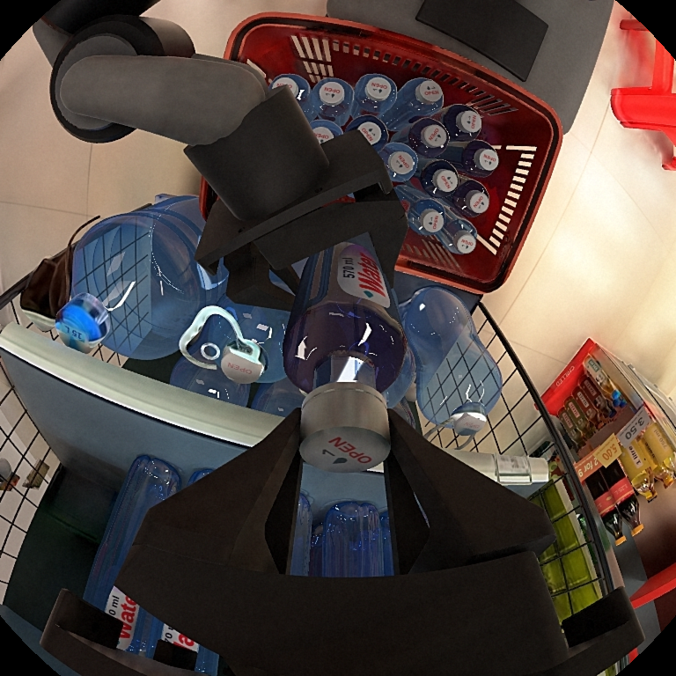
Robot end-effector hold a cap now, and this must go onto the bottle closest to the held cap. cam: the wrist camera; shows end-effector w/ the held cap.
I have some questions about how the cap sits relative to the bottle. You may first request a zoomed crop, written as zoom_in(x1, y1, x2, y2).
zoom_in(270, 340, 390, 460)
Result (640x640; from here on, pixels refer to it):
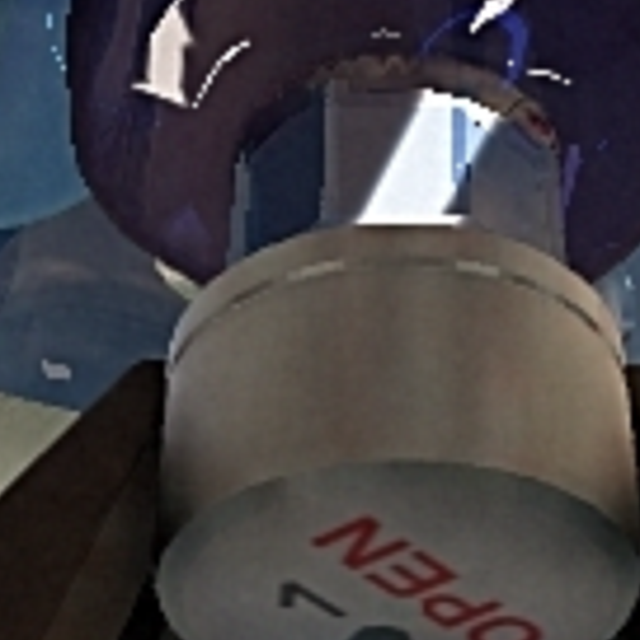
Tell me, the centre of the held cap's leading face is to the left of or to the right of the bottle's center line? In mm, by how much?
0 mm
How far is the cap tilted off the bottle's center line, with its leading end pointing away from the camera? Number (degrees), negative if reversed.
-2
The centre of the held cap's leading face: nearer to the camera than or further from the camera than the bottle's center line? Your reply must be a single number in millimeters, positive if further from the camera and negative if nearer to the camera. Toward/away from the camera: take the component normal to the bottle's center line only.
-2
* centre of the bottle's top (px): (397, 337)
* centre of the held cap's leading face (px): (395, 374)
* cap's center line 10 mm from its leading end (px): (397, 487)
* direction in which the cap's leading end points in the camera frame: [0.00, -0.60, 0.80]
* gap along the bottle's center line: 5 mm
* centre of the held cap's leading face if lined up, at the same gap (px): (398, 392)
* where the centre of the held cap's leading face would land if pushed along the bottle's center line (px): (395, 319)
